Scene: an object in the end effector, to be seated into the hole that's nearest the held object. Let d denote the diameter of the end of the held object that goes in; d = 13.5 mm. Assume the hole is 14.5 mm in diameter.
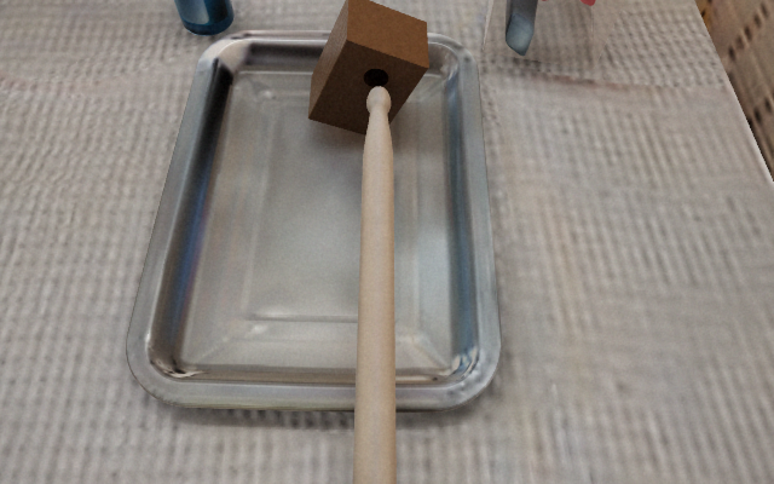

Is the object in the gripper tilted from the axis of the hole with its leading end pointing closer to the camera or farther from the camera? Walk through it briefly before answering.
If it were straight, the object would be seen about 46° from end-on
It's seen about 40° from end-on
Its tail end leans 46 - 40 = 6° closer to the camera, so its leading end points farther from the camera
Final answer: Farther
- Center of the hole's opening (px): (376, 78)
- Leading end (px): (378, 89)
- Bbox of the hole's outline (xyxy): [363, 68, 388, 87]
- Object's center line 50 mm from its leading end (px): (378, 155)
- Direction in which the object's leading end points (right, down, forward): [0.00, -0.83, 0.56]
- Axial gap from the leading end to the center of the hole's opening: 8.5 mm
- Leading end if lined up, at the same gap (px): (375, 89)
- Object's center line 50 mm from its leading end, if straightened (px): (378, 161)
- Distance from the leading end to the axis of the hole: 1.7 mm
